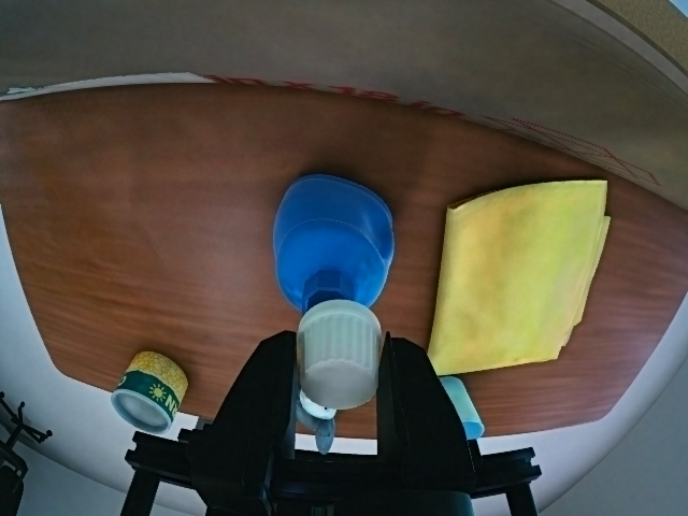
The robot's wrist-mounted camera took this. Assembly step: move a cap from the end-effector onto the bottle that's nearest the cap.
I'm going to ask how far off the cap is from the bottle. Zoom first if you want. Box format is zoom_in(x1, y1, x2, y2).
zoom_in(210, 210, 410, 410)
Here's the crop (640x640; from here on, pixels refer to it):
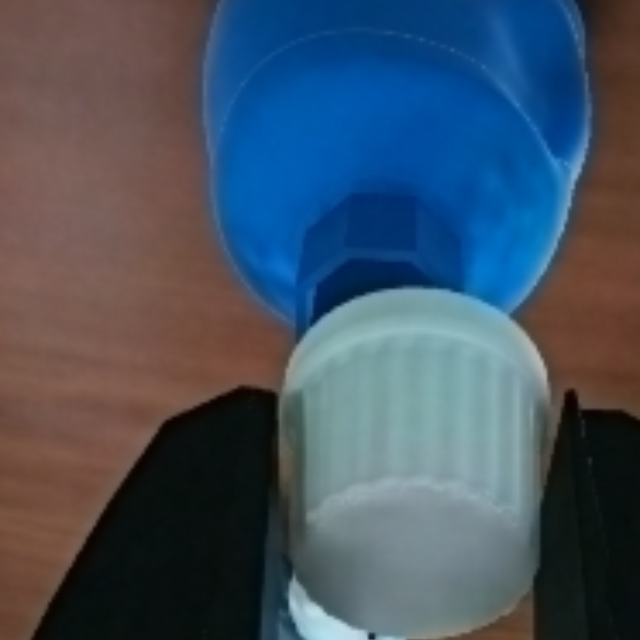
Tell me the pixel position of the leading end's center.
(416, 390)
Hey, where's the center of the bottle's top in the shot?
(378, 320)
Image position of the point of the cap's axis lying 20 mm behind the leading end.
(414, 538)
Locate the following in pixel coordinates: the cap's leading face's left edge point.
(285, 384)
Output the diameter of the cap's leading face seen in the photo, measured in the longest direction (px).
261 px
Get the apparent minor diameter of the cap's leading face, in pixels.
200 px
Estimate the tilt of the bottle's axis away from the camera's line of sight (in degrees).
36°
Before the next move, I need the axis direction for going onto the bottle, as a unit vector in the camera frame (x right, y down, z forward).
[0.00, -0.45, 0.89]
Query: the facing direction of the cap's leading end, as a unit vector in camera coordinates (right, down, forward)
[0.00, -0.45, 0.89]
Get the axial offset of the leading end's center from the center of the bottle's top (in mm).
18.3 mm
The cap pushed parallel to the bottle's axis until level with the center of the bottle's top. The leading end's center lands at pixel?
(417, 288)
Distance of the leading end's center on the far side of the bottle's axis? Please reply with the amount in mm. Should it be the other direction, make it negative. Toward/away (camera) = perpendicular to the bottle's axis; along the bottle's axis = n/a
-4.7
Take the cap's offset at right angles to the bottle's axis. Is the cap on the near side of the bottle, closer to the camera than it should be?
Yes
